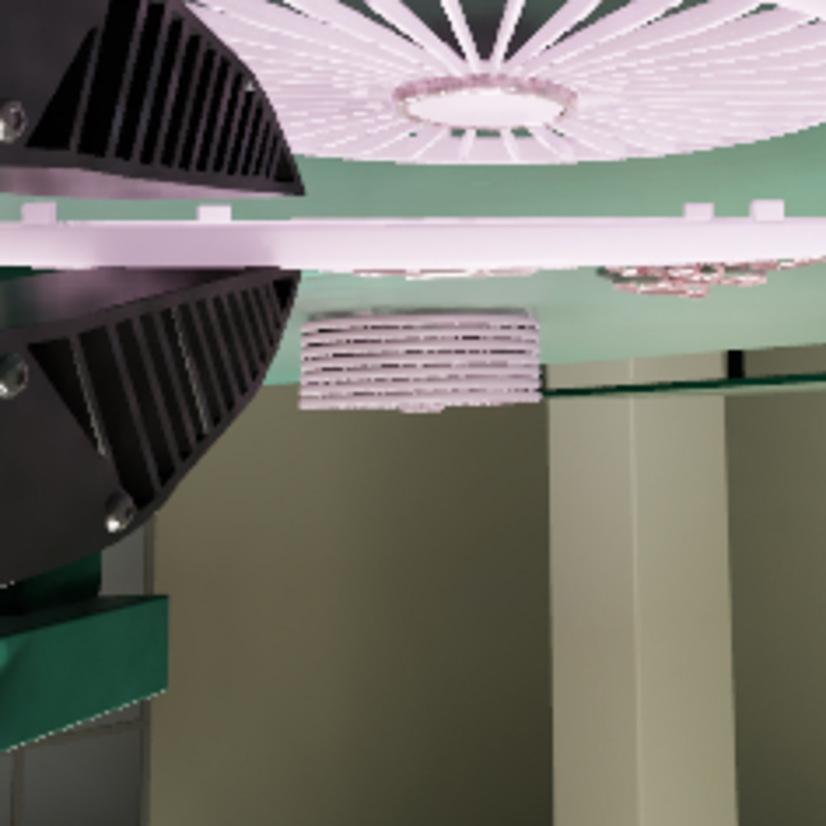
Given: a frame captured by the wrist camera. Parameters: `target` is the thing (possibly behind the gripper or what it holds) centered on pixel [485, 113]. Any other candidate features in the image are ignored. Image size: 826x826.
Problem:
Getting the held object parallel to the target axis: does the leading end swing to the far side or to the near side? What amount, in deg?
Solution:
8° to the far side
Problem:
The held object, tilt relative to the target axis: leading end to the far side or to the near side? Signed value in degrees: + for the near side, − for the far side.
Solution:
8
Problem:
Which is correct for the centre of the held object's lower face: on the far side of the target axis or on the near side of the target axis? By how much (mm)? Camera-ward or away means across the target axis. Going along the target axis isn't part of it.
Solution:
Unclear from this view: probably between 8 mm to the near side and 4 mm to the far side. A closer look or another angle would help.
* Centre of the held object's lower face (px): (444, 203)
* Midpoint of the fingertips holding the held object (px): (200, 230)
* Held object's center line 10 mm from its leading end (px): (445, 261)
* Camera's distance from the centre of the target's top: 25.1 cm
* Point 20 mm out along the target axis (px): (486, 228)
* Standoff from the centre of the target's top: 15 mm
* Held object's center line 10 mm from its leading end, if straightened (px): (445, 261)
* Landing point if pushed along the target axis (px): (444, 116)
